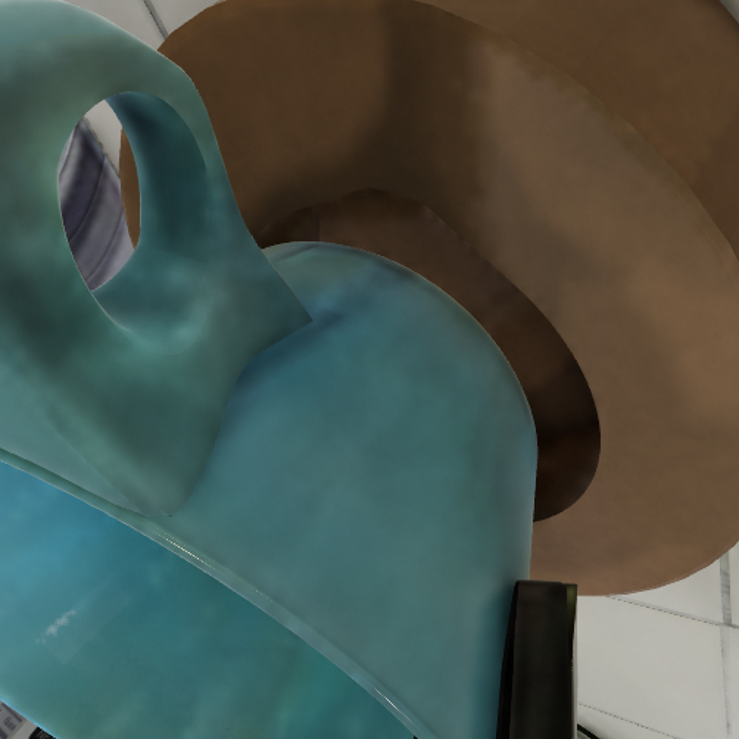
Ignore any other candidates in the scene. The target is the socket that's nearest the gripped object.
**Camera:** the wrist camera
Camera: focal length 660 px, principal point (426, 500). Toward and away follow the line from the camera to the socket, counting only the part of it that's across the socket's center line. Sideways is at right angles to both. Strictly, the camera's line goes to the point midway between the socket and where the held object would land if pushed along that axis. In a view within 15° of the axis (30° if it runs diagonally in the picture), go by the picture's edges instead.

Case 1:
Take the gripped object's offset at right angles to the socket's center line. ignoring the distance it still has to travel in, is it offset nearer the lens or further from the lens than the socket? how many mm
nearer the lens, 5.2 mm

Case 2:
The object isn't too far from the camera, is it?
No, it isn't.

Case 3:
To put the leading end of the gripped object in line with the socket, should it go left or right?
right

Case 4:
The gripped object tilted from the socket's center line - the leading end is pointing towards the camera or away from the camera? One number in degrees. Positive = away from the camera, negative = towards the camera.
11

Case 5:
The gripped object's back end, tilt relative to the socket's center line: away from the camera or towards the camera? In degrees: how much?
towards, 11°

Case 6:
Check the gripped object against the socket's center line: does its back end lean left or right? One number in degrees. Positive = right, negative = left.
0
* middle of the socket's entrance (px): (406, 395)
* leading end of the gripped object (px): (367, 412)
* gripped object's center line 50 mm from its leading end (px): (210, 618)
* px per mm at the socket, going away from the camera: 2.8
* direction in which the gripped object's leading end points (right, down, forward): [0.39, -0.67, 0.63]
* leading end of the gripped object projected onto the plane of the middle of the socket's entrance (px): (399, 371)
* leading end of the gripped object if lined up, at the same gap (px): (376, 436)
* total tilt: 11°
